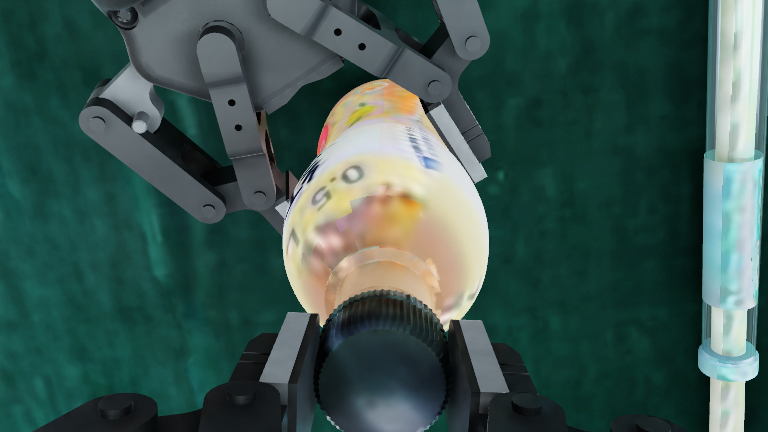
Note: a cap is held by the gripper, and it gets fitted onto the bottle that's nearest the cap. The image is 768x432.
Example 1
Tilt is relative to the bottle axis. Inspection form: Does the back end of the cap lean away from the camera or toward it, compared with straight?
The back end leans 3.4° toward the camera.
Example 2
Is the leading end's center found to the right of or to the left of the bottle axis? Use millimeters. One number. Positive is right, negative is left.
0.3
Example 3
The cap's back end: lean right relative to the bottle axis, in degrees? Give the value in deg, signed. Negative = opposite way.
0.2
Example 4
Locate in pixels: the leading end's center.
(383, 349)
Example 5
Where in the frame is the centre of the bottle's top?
(382, 332)
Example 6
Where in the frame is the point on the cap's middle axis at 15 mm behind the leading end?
(382, 382)
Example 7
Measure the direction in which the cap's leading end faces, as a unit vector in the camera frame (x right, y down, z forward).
[0.01, -0.28, 0.96]
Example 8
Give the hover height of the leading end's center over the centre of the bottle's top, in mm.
7.4 mm
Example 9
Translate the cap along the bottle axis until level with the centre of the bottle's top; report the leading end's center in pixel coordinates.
(383, 333)
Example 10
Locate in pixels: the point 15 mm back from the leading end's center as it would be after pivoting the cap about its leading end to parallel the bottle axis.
(382, 386)
